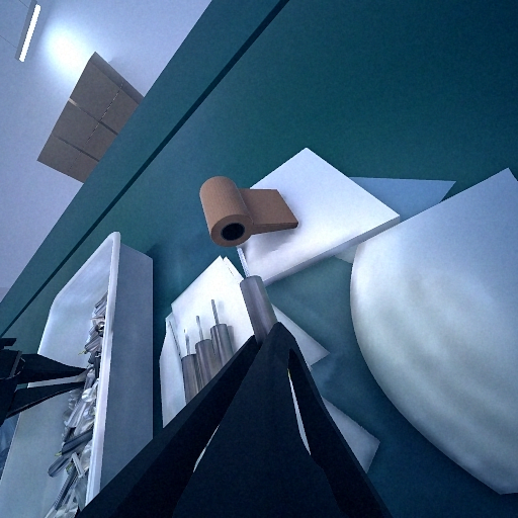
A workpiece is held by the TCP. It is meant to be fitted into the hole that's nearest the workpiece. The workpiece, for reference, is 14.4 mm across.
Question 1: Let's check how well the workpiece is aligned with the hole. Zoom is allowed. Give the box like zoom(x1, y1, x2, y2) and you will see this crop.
zoom(180, 200, 310, 330)
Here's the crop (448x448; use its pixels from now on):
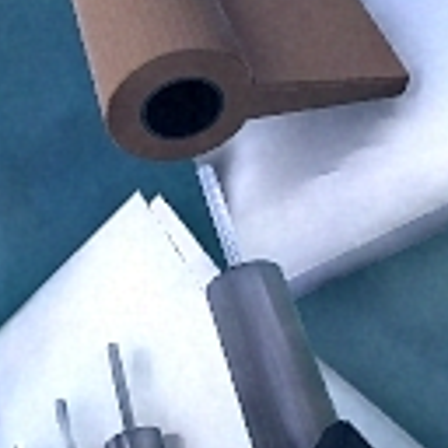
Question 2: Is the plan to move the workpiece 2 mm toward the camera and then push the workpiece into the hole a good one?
Not yet. Swing the workpiece's rear end 2° toward the camera, pivoting on its leading end. Then make that move, and push it straight in.
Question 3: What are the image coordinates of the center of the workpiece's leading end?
[204, 168]
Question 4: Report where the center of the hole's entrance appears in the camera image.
[183, 109]
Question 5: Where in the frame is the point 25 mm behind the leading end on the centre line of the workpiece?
[240, 273]
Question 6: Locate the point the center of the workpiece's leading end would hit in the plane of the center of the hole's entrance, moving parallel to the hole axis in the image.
[185, 116]
